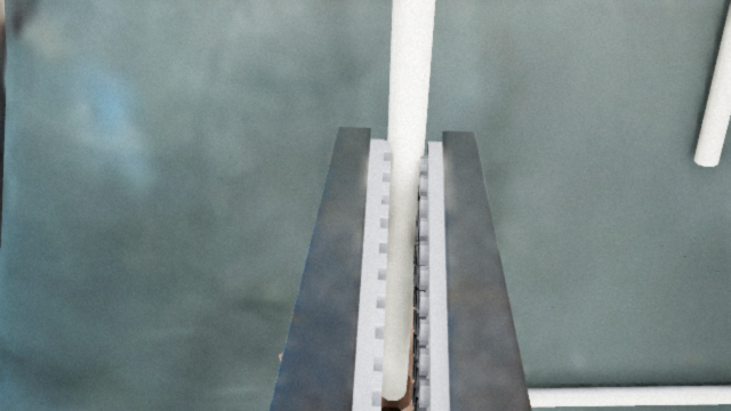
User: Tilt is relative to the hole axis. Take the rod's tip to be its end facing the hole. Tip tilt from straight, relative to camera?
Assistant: 16° toward the camera.
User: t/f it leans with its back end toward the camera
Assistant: false
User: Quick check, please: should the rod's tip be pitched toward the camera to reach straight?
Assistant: No
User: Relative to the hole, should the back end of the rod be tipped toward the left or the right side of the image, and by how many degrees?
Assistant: Toward the left side, 2 degrees
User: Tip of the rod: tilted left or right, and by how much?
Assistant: Left by 2°
